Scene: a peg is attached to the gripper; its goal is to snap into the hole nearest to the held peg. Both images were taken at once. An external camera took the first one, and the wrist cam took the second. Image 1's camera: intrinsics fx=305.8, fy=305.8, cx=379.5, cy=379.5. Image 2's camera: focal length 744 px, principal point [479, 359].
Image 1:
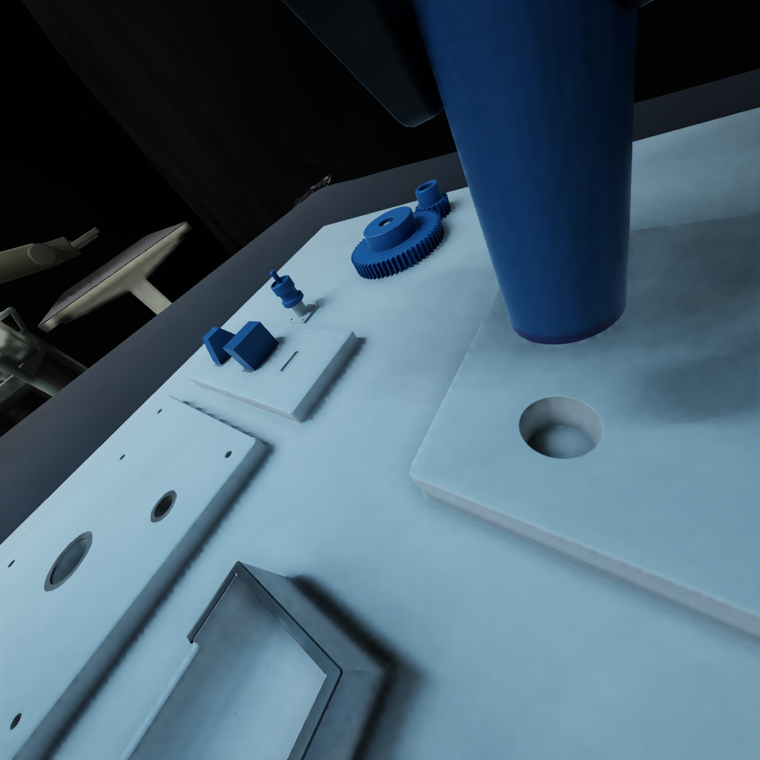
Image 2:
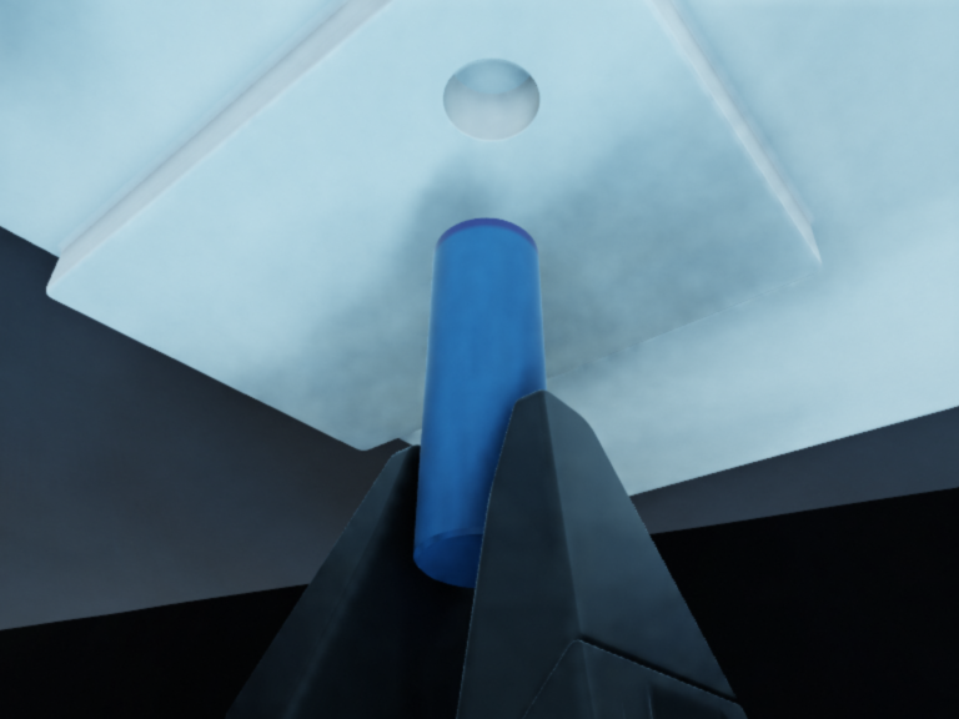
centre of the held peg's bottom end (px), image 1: [563, 309]
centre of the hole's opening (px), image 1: [558, 425]
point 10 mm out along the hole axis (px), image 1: [556, 400]
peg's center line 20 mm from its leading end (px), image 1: [545, 185]
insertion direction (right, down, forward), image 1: [0.42, 0.63, 0.65]
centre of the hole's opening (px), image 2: [491, 102]
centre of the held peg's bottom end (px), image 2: [485, 256]
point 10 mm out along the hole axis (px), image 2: [490, 140]
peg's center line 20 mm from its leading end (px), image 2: [485, 358]
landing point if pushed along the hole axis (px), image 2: [488, 111]
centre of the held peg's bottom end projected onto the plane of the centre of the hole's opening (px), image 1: [567, 422]
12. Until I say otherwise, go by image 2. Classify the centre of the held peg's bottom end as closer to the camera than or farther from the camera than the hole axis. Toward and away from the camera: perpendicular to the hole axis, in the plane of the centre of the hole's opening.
farther
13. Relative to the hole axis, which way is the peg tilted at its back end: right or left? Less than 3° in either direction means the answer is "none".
none
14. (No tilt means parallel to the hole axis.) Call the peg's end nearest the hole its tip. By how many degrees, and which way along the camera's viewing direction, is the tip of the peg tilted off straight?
5° away from the camera
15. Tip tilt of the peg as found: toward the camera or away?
As found, the tip is tilted 5° away from the camera.
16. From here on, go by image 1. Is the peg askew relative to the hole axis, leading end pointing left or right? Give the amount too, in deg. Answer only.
4° right
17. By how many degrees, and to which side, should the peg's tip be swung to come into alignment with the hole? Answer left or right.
4 degrees, left
